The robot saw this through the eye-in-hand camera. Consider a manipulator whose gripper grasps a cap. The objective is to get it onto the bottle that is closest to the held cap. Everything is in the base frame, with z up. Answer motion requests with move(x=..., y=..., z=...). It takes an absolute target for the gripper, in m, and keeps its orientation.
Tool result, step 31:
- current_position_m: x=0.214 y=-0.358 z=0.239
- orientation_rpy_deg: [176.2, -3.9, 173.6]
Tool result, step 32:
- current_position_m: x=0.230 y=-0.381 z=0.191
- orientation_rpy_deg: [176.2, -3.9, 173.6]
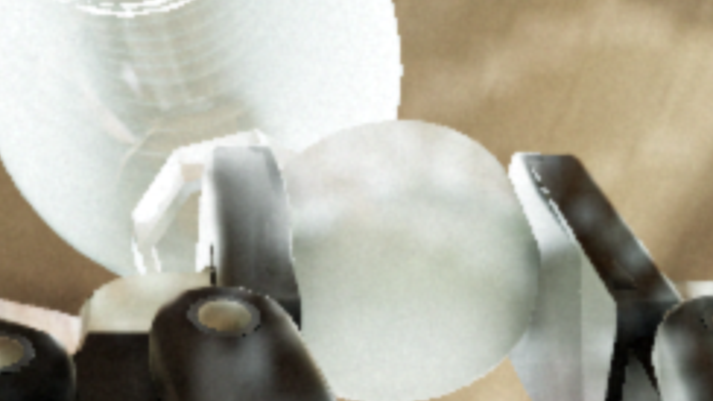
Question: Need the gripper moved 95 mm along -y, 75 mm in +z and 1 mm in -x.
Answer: move(x=0.229, y=-0.476, z=0.266)
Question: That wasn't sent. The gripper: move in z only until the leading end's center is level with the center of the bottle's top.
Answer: move(x=0.230, y=-0.381, z=0.185)
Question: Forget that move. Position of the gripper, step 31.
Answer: x=0.214 y=-0.358 z=0.239
